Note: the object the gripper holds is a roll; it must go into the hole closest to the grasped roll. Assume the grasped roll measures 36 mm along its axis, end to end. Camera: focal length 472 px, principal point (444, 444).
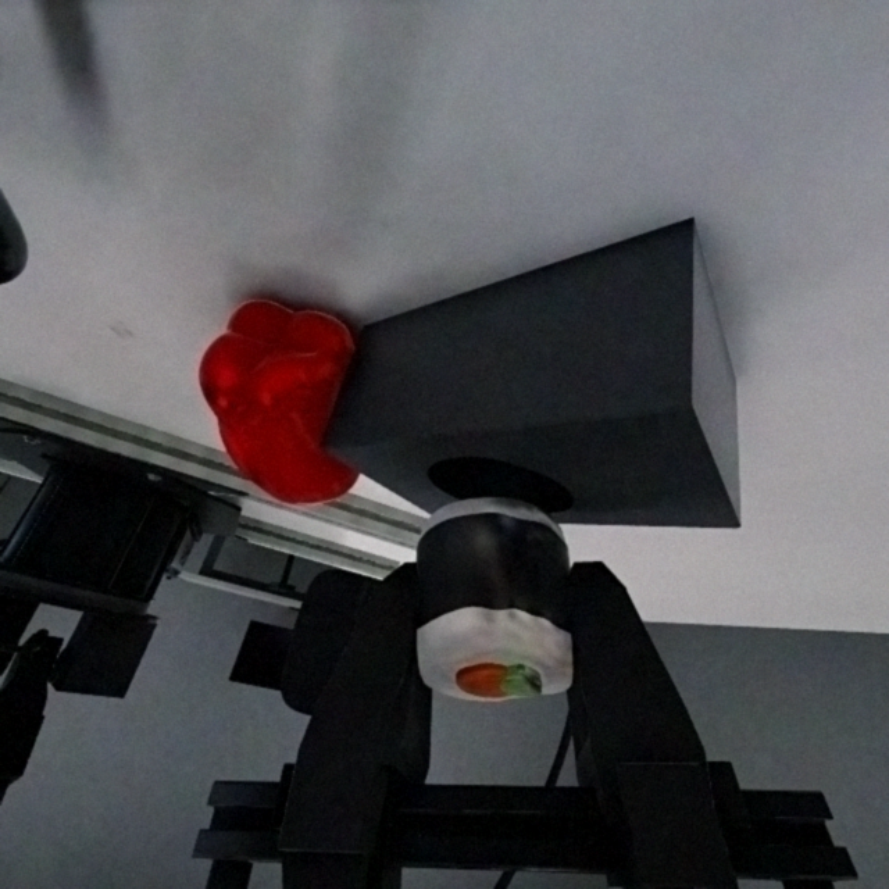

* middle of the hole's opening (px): (500, 489)
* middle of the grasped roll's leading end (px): (491, 534)
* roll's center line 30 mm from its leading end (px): (497, 661)
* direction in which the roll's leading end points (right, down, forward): [0.03, -0.72, 0.70]
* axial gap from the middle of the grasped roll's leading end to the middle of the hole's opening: 12.3 mm
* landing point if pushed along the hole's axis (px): (500, 488)
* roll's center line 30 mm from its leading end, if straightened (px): (467, 666)
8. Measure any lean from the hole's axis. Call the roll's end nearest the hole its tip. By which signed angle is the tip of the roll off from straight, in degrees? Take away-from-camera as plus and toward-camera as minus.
+19.7°
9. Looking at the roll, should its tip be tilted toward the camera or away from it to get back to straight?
toward
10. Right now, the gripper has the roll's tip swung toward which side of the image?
Left
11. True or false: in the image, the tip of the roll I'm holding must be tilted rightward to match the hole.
True
